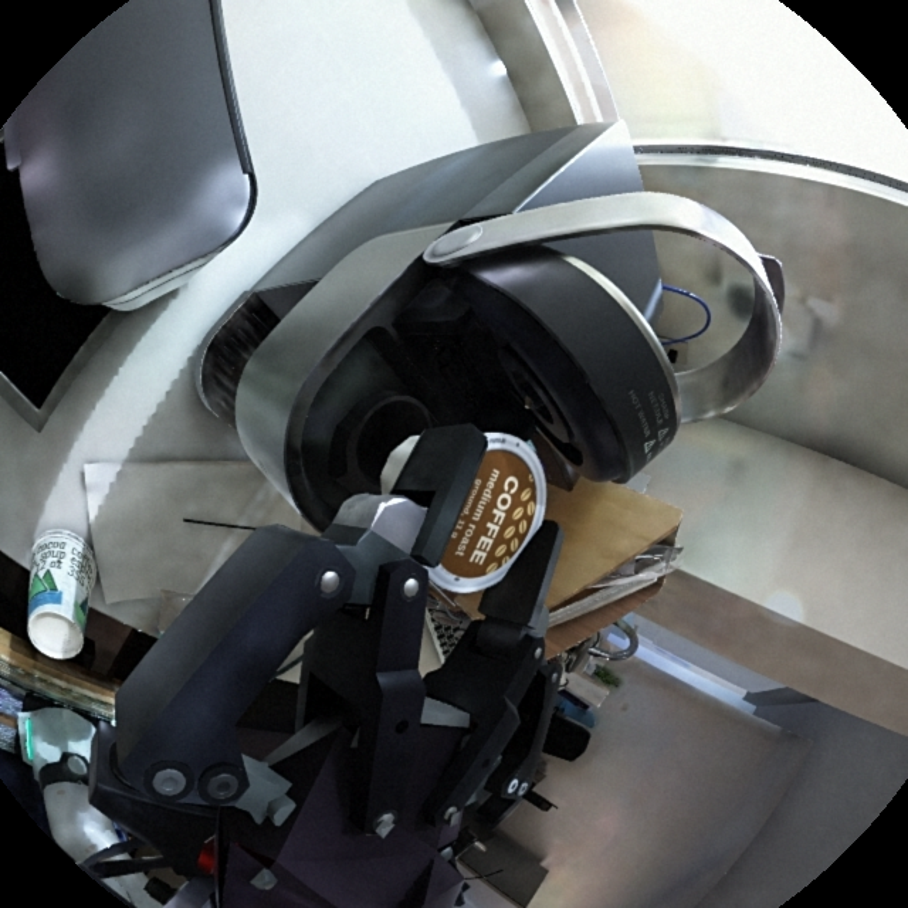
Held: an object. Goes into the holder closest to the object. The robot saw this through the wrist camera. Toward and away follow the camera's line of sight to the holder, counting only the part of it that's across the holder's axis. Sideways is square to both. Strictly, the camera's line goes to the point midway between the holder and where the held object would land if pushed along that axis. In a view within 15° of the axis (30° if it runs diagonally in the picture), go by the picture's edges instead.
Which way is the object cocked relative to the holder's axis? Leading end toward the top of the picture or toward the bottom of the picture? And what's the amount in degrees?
0°
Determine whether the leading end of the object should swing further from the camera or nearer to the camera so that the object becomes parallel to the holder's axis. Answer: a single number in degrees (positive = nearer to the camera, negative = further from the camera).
15
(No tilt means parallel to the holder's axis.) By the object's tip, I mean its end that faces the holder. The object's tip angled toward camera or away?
away
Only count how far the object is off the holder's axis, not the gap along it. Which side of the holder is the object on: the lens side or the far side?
the lens side
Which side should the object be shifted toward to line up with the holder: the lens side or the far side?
the far side
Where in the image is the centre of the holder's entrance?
(394, 444)
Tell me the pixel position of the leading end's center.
(421, 479)
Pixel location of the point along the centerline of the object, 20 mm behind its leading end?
(447, 494)
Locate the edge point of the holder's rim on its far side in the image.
(422, 460)
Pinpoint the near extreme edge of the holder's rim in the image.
(362, 426)
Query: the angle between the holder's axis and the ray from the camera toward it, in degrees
41
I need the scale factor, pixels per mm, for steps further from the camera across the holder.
1.5
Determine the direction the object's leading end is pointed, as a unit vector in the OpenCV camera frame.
[-0.53, -0.20, 0.82]
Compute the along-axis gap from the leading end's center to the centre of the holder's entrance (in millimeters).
41.0
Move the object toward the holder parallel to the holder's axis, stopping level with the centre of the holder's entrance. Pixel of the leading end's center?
(366, 449)
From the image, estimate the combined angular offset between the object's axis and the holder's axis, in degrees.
15
